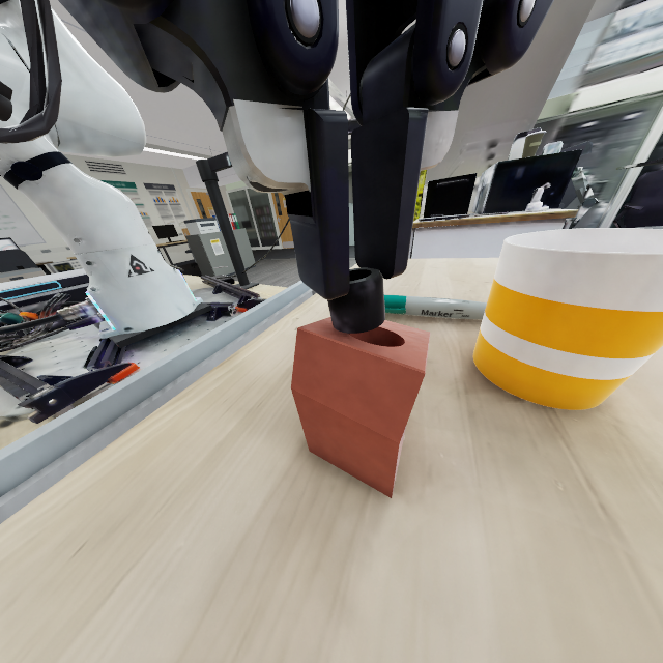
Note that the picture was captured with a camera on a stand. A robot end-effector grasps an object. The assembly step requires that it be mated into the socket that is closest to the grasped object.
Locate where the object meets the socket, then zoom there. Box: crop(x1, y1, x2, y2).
crop(260, 190, 450, 380)
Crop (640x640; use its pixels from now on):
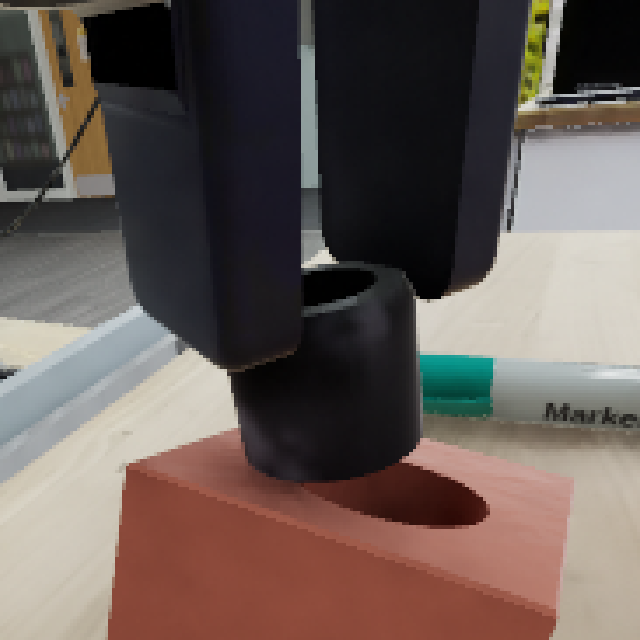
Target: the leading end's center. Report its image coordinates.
[331, 435]
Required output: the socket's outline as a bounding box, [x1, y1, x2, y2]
[288, 451, 489, 527]
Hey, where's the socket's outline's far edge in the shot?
[388, 458]
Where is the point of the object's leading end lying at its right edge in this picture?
[425, 431]
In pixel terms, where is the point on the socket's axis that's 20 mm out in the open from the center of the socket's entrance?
[429, 312]
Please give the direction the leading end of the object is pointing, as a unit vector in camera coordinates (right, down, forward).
[0.18, 0.85, 0.49]
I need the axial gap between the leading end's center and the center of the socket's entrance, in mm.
5.0
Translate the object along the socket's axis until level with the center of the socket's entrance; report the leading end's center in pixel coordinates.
[322, 476]
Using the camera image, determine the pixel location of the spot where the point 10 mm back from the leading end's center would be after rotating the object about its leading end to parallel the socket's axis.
[350, 348]
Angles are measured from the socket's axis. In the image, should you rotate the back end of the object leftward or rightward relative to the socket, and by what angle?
Rightward, 16°
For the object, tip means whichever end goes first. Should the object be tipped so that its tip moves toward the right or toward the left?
Its tip should move toward the left.
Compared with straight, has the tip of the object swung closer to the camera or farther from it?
farther
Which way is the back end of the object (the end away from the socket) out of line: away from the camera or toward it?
Toward it
